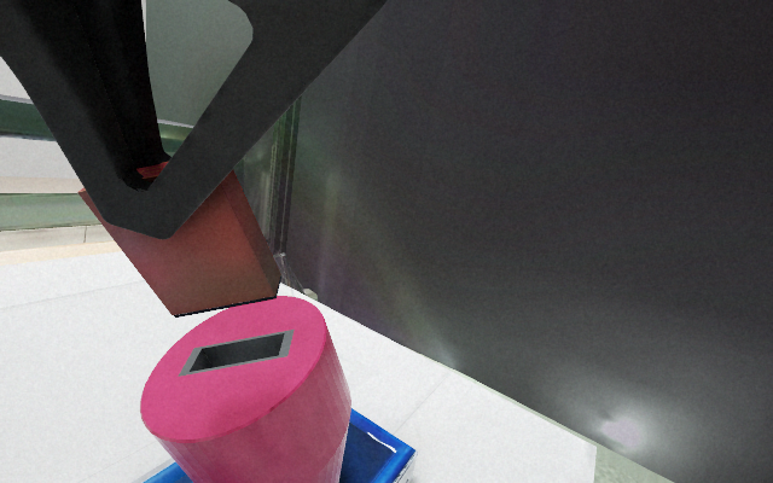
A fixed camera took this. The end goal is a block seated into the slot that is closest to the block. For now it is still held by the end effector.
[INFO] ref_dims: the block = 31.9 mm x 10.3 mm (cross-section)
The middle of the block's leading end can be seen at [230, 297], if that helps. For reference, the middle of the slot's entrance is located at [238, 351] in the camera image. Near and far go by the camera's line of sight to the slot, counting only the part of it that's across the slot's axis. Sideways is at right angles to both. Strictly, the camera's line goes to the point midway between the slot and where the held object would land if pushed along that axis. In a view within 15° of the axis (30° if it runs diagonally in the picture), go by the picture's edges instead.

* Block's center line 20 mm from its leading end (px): [199, 246]
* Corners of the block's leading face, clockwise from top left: [187, 295], [282, 277], [277, 299], [174, 319]
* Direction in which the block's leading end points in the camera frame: [0.17, 0.81, 0.57]
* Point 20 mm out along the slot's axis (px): [215, 310]
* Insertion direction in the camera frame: [0.18, 0.86, 0.48]
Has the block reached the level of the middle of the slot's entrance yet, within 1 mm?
No
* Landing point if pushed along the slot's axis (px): [262, 359]
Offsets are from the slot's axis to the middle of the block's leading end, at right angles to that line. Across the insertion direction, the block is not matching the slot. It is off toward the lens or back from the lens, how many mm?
Toward the lens, 10.5 mm.
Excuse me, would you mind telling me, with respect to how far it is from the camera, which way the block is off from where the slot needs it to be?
Too near the camera
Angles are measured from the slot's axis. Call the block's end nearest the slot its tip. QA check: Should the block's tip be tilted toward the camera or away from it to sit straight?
The tip should be tilted 5° toward the camera.
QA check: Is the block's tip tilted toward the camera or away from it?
The tip is tilted 5° away from the camera.
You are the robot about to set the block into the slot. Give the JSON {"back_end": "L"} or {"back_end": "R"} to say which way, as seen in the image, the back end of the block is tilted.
{"back_end": "L"}
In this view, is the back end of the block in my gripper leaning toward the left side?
Yes
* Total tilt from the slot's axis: 6 degrees
